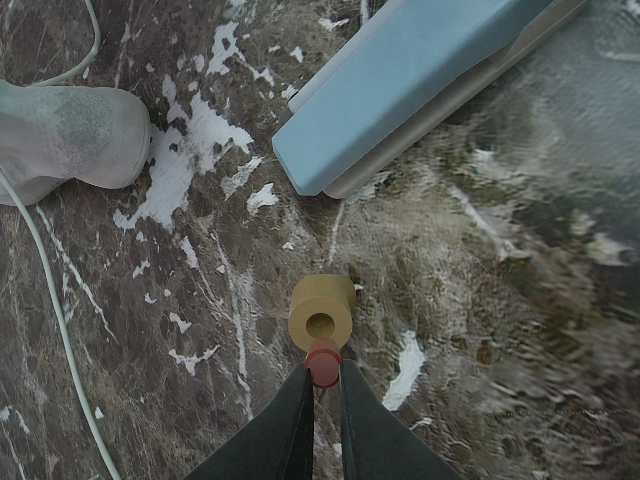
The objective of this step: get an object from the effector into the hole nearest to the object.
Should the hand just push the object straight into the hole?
No. Tilt the object's rear end 22 degrees to the far side, pivoting on its leading end. Move the object 1 mm left. Then guide it straight in.
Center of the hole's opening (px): [320, 326]
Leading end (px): [323, 352]
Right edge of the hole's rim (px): [335, 325]
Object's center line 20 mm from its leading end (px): [323, 361]
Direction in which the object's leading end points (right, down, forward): [0.01, 0.12, 0.99]

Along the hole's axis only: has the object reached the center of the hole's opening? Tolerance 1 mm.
No
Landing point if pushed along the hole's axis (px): [322, 325]
